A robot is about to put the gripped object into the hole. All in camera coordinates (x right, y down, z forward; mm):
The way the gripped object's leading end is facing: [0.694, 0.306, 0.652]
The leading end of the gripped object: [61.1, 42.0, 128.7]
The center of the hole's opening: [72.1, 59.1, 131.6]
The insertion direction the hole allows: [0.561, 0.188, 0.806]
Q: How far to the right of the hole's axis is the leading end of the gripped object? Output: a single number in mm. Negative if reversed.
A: -5.4
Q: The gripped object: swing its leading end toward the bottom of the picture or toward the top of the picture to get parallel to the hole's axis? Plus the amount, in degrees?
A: Up, 9°
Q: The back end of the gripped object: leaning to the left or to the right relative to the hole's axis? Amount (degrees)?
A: Left, 10°
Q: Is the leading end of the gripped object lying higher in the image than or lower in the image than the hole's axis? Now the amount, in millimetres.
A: Higher, 16.0 mm
